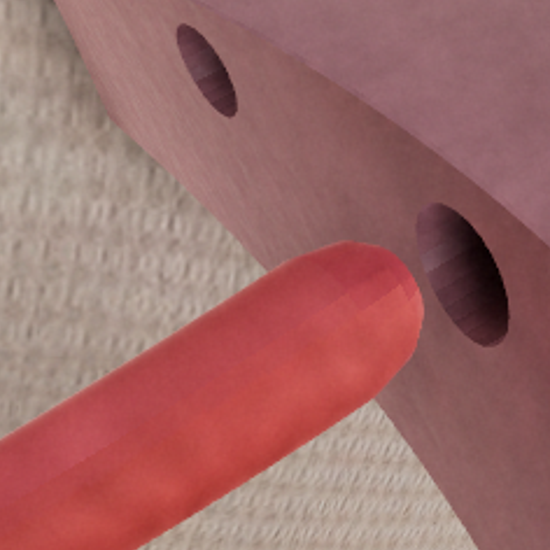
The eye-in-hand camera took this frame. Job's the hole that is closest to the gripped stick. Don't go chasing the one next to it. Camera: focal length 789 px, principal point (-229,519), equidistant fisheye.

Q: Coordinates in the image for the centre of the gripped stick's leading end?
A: (391,289)
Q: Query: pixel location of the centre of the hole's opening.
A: (461,275)
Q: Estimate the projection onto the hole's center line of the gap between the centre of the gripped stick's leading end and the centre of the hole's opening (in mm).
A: 9.6 mm
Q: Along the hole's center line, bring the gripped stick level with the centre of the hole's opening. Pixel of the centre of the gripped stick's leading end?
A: (459,251)
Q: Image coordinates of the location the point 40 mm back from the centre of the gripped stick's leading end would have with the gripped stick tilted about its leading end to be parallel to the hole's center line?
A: (41,473)
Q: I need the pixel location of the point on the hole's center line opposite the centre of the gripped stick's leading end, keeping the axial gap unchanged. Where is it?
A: (393,313)
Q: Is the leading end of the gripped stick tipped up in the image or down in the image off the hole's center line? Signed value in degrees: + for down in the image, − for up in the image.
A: -3
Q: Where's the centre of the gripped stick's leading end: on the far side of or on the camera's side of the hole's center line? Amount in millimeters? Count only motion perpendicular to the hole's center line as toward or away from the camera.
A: camera's side, 2.2 mm
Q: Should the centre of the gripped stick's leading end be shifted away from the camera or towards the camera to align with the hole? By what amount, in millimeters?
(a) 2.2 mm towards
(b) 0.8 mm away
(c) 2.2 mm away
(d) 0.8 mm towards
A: c
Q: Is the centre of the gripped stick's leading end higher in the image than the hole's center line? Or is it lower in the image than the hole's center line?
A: higher
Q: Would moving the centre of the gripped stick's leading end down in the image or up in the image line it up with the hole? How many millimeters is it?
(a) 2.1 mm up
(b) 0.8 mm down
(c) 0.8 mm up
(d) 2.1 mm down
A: d
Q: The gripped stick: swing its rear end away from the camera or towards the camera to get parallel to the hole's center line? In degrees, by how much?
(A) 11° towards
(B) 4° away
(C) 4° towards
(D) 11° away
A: D
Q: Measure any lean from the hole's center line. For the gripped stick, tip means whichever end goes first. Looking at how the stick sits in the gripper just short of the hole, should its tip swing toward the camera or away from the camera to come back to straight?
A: Its tip should swing 11° toward the camera.
